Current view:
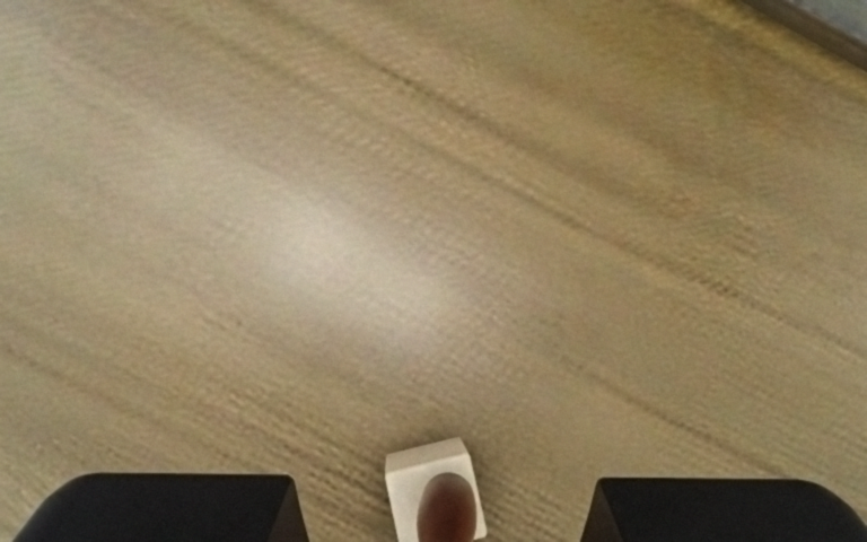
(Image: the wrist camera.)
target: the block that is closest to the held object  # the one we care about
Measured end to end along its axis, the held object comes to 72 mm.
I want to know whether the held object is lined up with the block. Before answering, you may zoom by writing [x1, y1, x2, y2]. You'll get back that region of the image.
[330, 292, 580, 542]
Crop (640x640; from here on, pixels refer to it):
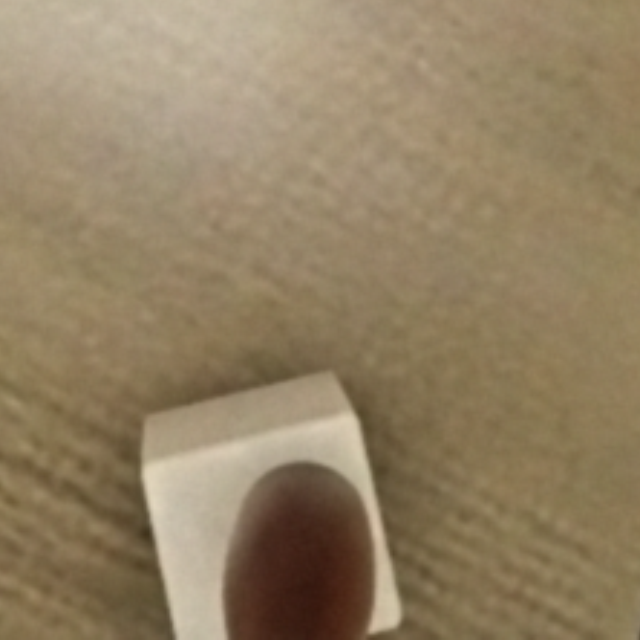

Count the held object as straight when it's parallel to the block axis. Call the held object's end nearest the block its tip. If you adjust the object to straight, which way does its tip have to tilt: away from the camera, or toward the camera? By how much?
Away from the camera, 1.7 degrees

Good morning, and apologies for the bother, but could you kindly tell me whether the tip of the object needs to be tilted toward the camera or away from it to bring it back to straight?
Away

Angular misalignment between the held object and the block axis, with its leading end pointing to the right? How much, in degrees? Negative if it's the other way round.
5.8

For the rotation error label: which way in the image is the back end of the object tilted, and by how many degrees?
Left, 5.8°

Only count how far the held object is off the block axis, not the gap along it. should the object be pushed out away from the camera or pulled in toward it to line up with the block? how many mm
pushed out away from the camera, 2.5 mm

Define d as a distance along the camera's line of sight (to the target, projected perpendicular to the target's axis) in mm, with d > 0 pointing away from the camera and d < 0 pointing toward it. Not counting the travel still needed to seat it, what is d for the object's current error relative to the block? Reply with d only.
-2.5

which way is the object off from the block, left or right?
right

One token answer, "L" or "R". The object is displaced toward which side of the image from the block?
R

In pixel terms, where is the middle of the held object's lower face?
[303, 525]

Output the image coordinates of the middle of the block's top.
[272, 546]

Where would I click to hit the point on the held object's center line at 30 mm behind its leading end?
[302, 622]

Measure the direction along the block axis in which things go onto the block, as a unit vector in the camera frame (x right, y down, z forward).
[-0.07, 0.07, 1.00]

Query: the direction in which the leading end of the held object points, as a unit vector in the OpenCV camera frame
[0.03, 0.01, 1.00]

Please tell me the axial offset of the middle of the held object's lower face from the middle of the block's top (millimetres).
3.0 mm

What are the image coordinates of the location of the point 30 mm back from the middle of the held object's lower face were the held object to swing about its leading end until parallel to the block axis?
[327, 607]

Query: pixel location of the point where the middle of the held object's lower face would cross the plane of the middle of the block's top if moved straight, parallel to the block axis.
[301, 518]
